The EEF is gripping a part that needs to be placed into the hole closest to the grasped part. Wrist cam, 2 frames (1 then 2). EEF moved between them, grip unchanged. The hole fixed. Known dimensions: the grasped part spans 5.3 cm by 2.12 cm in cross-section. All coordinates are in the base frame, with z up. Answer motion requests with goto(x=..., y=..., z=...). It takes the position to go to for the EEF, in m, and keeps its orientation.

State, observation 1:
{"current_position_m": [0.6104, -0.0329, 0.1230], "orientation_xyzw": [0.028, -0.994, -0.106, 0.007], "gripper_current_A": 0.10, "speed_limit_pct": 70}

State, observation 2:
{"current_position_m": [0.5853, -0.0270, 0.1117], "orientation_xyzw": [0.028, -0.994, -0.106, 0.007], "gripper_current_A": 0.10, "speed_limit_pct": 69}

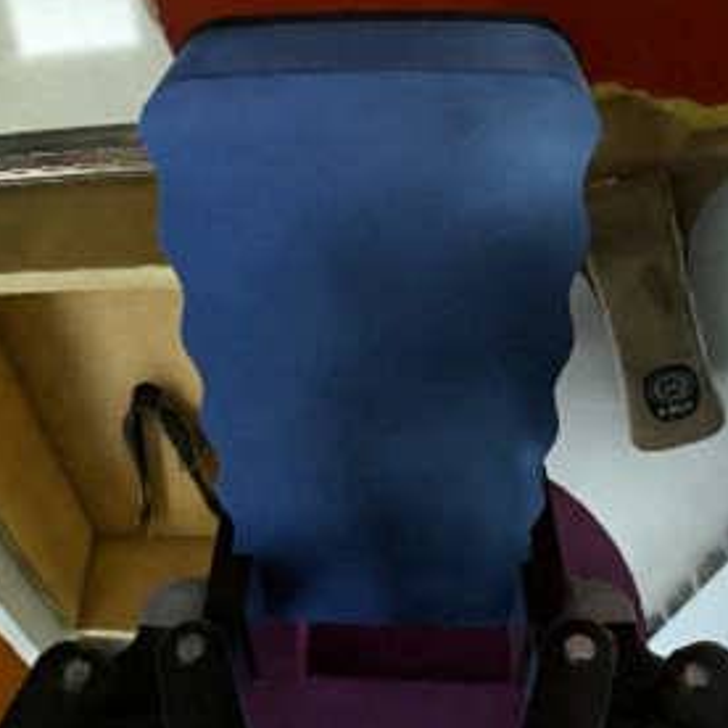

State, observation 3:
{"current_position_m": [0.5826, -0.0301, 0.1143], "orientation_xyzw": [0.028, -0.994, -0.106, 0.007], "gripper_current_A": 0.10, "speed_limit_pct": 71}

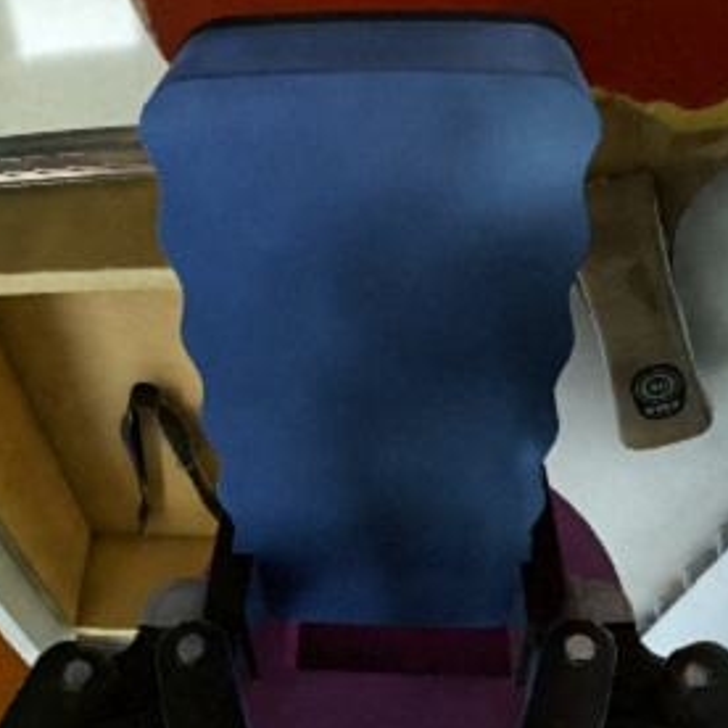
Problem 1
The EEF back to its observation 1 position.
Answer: goto(x=0.6104, y=-0.0329, z=0.1230)
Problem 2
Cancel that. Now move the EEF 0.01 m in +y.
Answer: goto(x=0.5826, y=-0.0201, z=0.1143)
